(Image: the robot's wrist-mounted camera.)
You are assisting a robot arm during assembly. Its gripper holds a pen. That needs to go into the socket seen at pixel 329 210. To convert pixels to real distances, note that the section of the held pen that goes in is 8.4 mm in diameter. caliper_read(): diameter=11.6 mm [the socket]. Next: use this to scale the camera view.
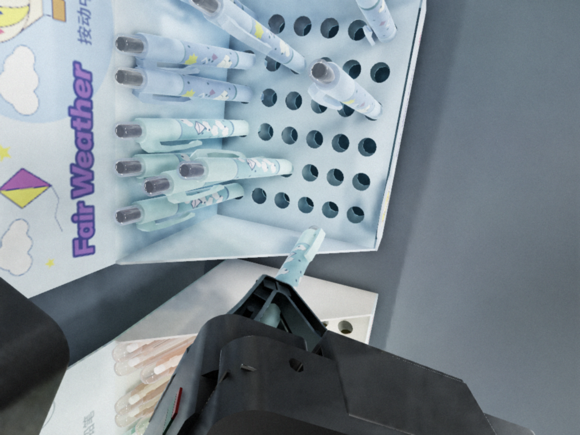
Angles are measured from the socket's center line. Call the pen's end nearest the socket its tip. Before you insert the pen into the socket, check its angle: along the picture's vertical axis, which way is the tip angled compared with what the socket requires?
Up
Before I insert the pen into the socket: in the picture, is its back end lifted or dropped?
Dropped
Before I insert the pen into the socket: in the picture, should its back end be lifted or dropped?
Lifted
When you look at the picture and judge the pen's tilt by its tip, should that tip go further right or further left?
The tip should go further right.
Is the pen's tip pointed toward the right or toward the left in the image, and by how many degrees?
Toward the left, 5°
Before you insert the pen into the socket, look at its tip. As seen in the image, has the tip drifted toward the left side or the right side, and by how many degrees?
The left side, 5 degrees
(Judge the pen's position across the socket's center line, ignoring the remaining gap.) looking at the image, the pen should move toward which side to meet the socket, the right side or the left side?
the right side
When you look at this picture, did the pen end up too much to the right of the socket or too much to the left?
left
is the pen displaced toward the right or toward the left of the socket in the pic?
toward the left
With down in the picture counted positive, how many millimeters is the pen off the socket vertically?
9 mm
